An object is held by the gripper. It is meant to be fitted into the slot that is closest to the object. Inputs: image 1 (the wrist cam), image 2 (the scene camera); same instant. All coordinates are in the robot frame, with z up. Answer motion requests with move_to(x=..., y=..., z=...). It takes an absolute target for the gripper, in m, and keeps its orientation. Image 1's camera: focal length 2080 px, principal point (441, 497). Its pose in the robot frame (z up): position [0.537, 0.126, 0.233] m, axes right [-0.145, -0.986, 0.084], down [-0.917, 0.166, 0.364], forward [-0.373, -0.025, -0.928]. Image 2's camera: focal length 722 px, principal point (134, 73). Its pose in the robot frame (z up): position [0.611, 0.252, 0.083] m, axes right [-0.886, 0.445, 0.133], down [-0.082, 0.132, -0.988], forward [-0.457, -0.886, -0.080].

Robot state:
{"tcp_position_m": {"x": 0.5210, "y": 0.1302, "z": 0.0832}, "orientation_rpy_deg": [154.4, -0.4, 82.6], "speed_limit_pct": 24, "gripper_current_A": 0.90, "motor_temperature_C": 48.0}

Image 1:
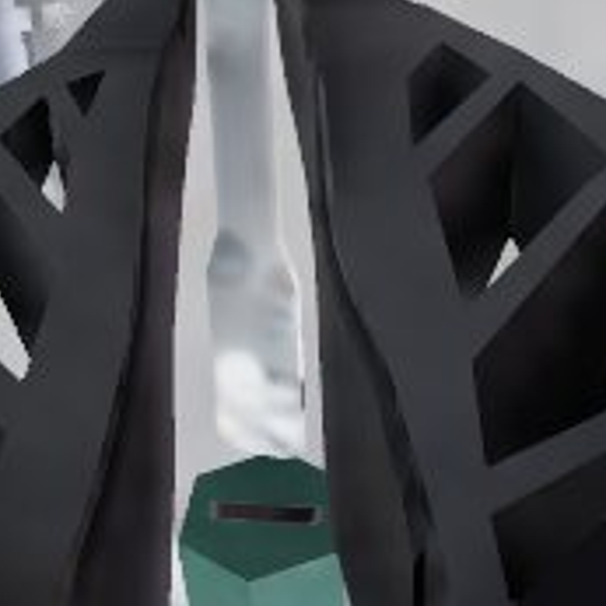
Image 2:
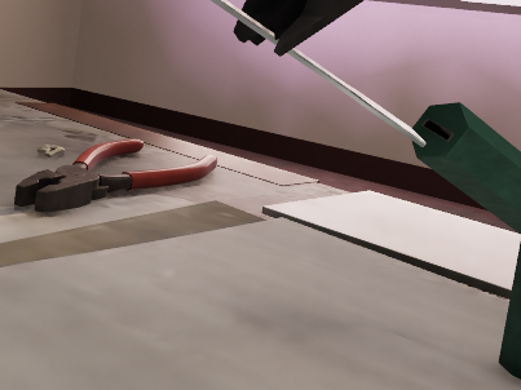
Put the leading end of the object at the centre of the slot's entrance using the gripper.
move_to(x=0.5164, y=0.1307, z=0.0858)
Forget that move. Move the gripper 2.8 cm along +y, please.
move_to(x=0.5210, y=0.1582, z=0.0832)
